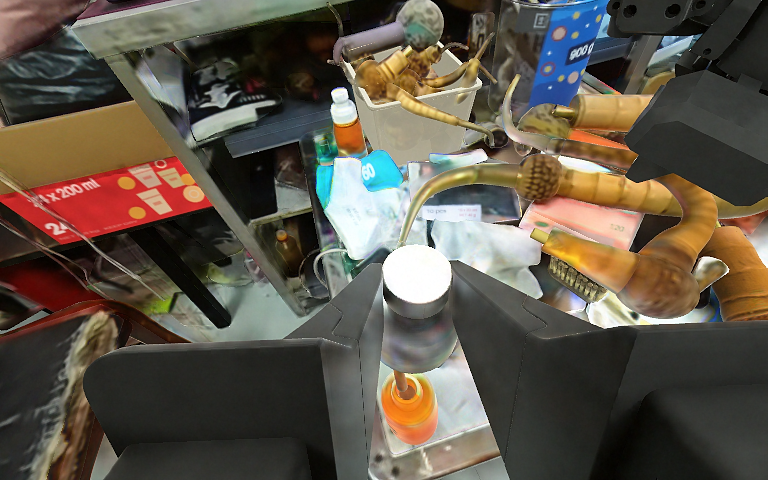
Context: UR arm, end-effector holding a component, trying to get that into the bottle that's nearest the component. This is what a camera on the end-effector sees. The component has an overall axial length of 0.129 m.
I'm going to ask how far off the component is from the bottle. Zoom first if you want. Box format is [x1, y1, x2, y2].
[360, 350, 460, 450]
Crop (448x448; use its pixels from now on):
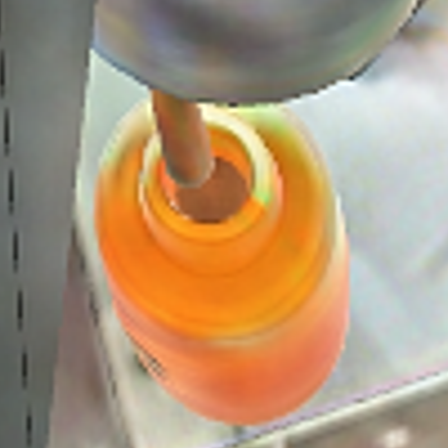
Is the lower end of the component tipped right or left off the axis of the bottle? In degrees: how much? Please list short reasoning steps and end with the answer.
Lower end at (188, 163)
50 mm back along its center line: (199, 35)
If it were straight, that would be at (155, 41)
The difference has a component of 44.5 px right
At about 8.91 px/mm, that's 44.5 / 8.91 = 5.0 mm
Its tail end leans asin(5.0 / 50) = 6° that way, so its lower end points left
Answer: 6° left
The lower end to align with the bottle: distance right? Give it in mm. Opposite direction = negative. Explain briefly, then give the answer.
Lower end at (188, 163), bottle at (206, 171)
Gap along the axis ≈ 30.7 mm
Pushed straight in, it lands at (203, 217)
Its miss has a component of 4.6 px left
Scale that way ≈ 6.41 px/mm
Offset = 4.6 / 6.41 = 0.7 mm
Answer: 0.7
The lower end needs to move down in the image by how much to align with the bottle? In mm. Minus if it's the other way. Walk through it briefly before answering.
Lower end at (188, 163), bottle at (206, 171)
Gap along the axis ≈ 30.7 mm
Pushed straight in, it lands at (203, 217)
Its miss has a component of 46.6 px down in the image
Scale that way ≈ 6.88 px/mm
Offset = 46.6 / 6.88 = 6.8 mm
Answer: -6.8
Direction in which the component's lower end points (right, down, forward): [0.02, 0.63, 0.77]
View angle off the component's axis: 15°
